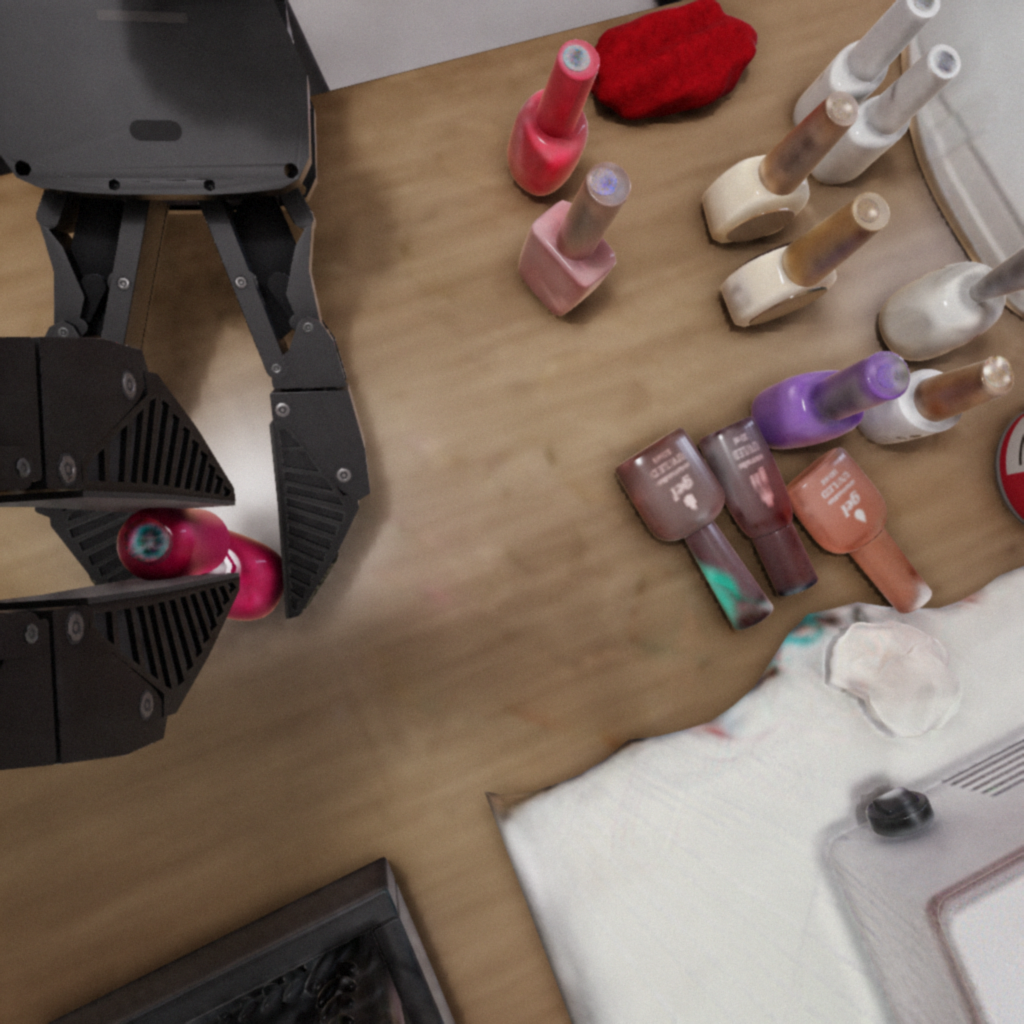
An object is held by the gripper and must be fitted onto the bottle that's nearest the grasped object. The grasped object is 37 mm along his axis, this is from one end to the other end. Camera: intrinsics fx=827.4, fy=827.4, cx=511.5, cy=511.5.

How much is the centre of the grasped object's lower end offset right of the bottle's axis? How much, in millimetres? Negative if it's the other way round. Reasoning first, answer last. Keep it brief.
Leading end at (196, 541), bottle at (209, 568)
Gap along the axis ≈ 31.1 mm
Pushed straight on, it lands at (217, 548)
Its miss has a component of 7.1 px right
Scale that way ≈ 3.39 px/mm
Offset = 7.1 / 3.39 = 2.1 mm
Final answer: 2.1

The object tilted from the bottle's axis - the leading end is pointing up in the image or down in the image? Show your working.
Leading end at (196, 541)
30 mm back along its center line: (159, 543)
If it were straight, that would be at (171, 532)
The difference has a component of 11.0 px down in the image
At about 4.21 px/mm, that's 11.0 / 4.21 = 2.6 mm
Its back end leans asin(2.6 / 30) = 5° that way, so its leading end points up in the image
Final answer: up

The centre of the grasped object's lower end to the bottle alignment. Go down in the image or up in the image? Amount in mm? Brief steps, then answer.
Leading end at (196, 541), bottle at (209, 568)
Gap along the axis ≈ 31.1 mm
Pushed straight on, it lands at (217, 548)
Its miss has a component of 20.5 px up in the image
Scale that way ≈ 3.24 px/mm
Offset = 20.5 / 3.24 = 6.3 mm
Final answer: 6.3 mm down

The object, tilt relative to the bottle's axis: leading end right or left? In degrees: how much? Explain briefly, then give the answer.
Leading end at (196, 541)
30 mm back along its center line: (159, 543)
If it were straight, that would be at (171, 532)
The difference has a component of 10.9 px left
At about 4.46 px/mm, that's 10.9 / 4.46 = 2.4 mm
Its back end leans asin(2.4 / 30) = 5° that way, so its leading end points right
Final answer: 5° right
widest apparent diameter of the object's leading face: 68 px
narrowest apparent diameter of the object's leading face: 66 px
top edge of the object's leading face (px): (197, 508)
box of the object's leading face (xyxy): [162, 508, 230, 574]
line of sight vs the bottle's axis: 10°
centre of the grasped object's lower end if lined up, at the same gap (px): (187, 564)
